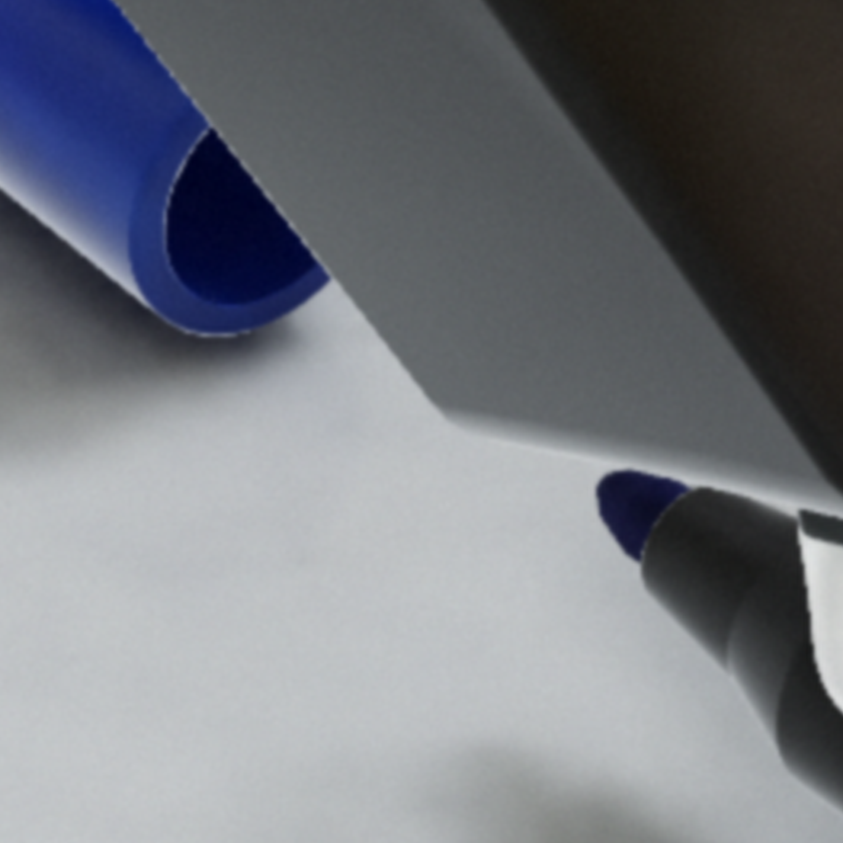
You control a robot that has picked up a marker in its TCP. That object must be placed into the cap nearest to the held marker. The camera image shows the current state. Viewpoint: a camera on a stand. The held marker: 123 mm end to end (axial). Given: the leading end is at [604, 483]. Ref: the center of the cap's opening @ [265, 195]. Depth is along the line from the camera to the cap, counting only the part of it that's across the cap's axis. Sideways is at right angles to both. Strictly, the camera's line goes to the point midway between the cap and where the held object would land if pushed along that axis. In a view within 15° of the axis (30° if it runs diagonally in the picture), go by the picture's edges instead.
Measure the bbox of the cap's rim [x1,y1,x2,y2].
[164, 83, 364, 304]

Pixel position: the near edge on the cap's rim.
[196, 143]

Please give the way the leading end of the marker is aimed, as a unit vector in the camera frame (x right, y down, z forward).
[-0.62, -0.41, 0.66]

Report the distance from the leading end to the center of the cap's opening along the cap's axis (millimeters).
33.9 mm

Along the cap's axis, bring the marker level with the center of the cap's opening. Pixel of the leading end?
[216, 194]

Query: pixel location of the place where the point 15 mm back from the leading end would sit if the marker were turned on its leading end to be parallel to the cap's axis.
[797, 627]

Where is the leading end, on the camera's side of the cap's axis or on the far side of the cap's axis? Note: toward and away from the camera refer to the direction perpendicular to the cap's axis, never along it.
camera's side

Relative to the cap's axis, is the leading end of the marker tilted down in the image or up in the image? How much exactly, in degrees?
down, 1°

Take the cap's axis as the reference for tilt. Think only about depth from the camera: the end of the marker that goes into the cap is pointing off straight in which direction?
Away from the camera

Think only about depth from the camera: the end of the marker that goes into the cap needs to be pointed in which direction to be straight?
Toward the camera
